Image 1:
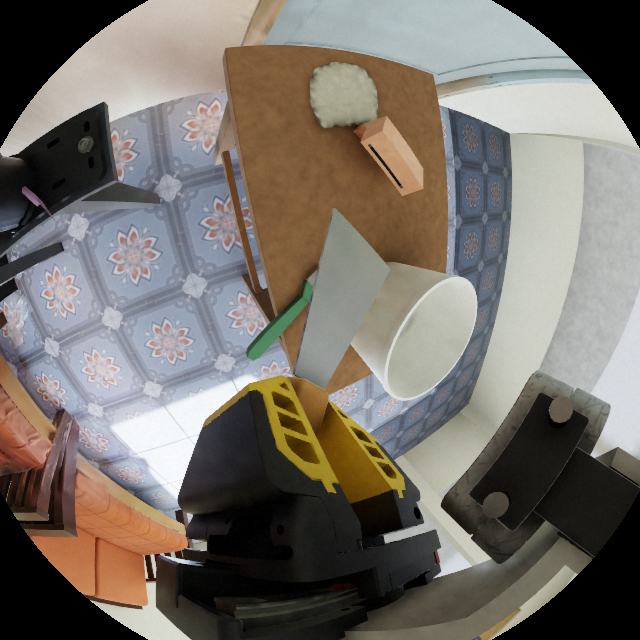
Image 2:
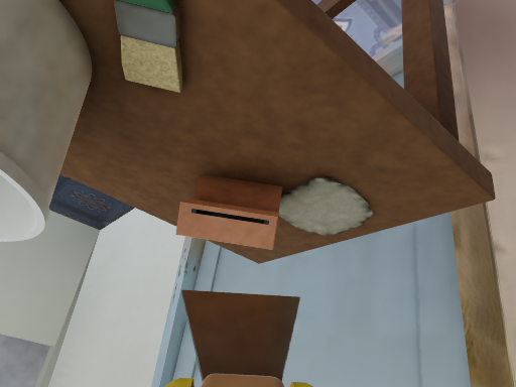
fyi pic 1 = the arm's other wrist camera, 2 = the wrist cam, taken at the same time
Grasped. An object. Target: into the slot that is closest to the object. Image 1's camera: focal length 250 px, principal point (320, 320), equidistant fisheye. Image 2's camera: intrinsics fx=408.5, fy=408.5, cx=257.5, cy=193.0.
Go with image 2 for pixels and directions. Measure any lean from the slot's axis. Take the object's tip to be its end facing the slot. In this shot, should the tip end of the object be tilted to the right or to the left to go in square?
It should be tilted to the right.
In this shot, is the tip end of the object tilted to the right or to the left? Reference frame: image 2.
It's tilted to the left.
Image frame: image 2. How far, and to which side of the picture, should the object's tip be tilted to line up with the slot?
6° to the right
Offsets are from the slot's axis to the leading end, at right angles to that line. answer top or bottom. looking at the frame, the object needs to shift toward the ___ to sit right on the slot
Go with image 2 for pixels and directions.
top
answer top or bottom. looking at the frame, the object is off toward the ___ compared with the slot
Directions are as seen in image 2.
bottom
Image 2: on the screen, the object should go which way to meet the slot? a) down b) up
b
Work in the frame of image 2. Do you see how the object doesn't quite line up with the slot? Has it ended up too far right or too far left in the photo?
It's ended up too far right.
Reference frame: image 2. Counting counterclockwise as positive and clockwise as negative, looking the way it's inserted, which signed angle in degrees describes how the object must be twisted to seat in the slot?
-4°
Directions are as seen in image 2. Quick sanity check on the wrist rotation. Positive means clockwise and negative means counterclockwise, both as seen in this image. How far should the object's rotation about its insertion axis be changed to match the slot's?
4°
